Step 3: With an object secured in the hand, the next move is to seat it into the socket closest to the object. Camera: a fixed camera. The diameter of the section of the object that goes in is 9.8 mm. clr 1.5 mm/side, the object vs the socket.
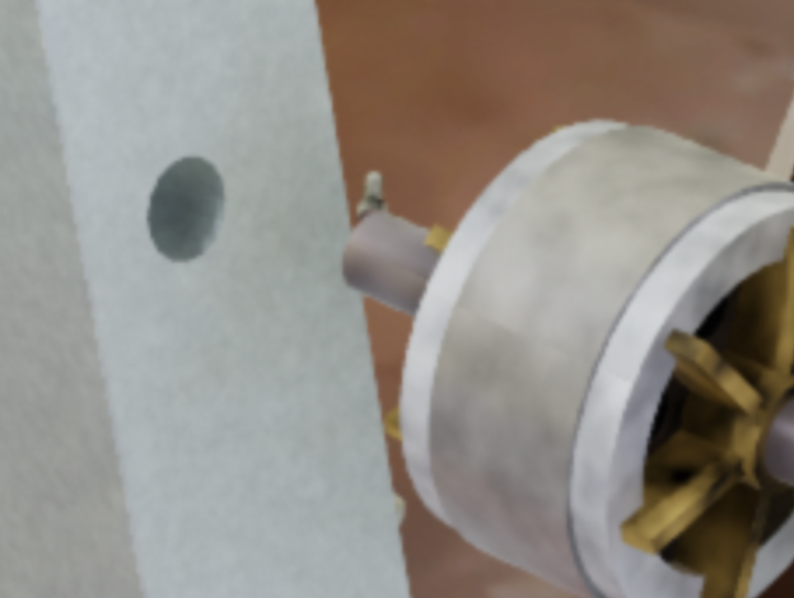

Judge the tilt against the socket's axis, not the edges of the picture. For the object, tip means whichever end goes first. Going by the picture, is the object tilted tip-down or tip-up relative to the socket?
tip-up
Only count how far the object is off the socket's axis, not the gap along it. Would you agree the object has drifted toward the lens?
No
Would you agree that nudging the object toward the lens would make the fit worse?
No
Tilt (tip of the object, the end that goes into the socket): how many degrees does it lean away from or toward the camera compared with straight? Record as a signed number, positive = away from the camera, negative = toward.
-7°
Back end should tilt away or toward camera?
toward
